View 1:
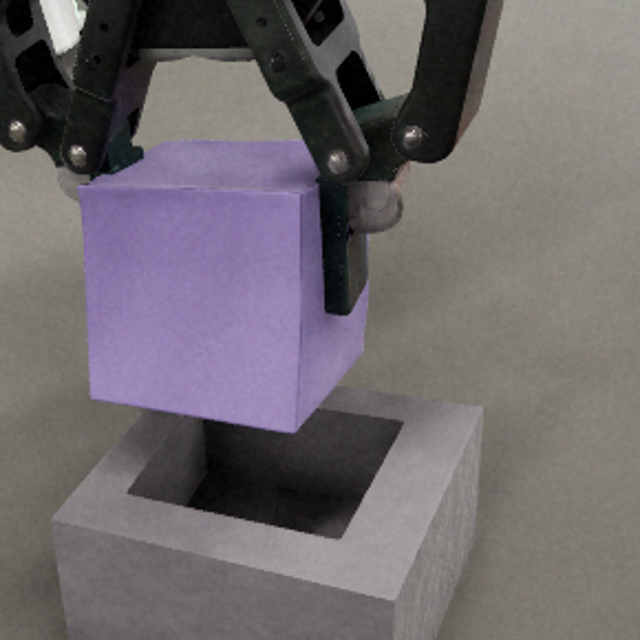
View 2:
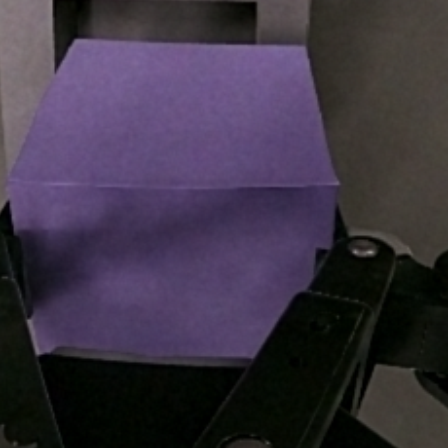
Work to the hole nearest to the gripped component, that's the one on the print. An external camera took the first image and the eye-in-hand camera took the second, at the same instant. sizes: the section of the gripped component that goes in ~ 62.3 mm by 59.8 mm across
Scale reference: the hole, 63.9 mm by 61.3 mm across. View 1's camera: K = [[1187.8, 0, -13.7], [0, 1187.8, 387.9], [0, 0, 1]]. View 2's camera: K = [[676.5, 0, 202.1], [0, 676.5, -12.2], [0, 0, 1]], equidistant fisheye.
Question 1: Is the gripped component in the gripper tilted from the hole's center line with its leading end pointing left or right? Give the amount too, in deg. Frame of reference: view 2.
left, 1°

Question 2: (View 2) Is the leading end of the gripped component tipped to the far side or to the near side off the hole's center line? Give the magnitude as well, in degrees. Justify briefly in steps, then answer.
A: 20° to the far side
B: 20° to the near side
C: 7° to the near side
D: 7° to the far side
Leading end at [190, 139]
50 mm back along its center line: [175, 261]
If it were straight, that would be at [175, 238]
The difference has a component of 23.4 px to the far side
At about 3.88 px/mm, that's 23.4 / 3.88 = 6.0 mm
Its back end leans asin(6.0 / 50) = 7° that way, so its leading end points to the near side
=> C

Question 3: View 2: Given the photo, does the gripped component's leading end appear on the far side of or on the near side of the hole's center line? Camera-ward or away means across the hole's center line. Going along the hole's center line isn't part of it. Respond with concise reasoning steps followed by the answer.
View 2: leading end at [190, 139], hole at [155, 94]
View 1: leading end at [227, 377], hole at [265, 457]
Let g be the gap along the axis, d the offset away from view 2's camera, and s the offset to the right in view 2
s ≈ 12.7 mm
In view 2 it looks 8.8 mm out along the axis: 0.37 g + 0.93 d - 0.08 s = 8.8
In view 1 it looks 23.5 mm out along the axis: 0.83 g + 0.46 d + 0.3 s = 23.5
Solving: g = 22.9 mm, d = 1.4 mm
=> far side
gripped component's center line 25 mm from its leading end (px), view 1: [227, 295]
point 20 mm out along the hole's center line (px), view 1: [263, 398]
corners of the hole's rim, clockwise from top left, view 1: [203, 389], [405, 421], [340, 540], [119, 492]
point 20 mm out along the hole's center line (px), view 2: [147, 120]
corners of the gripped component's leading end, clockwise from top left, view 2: [74, 37], [310, 44], [293, 225], [88, 216]
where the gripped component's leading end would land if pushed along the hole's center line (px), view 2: [194, 108]
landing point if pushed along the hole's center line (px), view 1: [230, 443]
